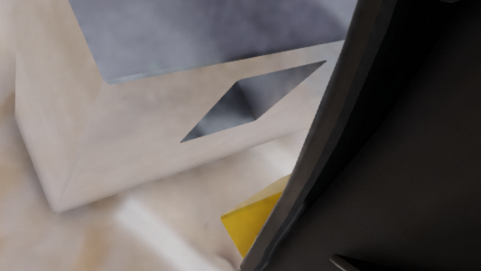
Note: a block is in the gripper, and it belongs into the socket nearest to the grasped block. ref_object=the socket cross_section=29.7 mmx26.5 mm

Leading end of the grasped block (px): (279, 184)
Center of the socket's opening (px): (248, 104)
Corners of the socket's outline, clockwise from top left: (237, 79), (328, 59), (255, 120), (179, 143)
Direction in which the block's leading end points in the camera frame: [-0.50, -0.86, 0.03]
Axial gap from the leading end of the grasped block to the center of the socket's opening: 20.2 mm
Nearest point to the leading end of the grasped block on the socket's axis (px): (286, 180)
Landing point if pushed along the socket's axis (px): (242, 109)
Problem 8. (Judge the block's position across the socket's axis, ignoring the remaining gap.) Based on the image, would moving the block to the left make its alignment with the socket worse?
Yes
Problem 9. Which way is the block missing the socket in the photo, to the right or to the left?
It's missing it to the left.
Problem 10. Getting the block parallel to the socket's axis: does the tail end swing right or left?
Left
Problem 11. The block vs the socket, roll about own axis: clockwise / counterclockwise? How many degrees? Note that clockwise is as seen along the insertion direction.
Counterclockwise, 2°
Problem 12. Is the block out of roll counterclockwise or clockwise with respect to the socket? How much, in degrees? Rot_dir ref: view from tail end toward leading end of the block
Counterclockwise, 2°
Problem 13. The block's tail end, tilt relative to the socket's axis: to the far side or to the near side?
Far side
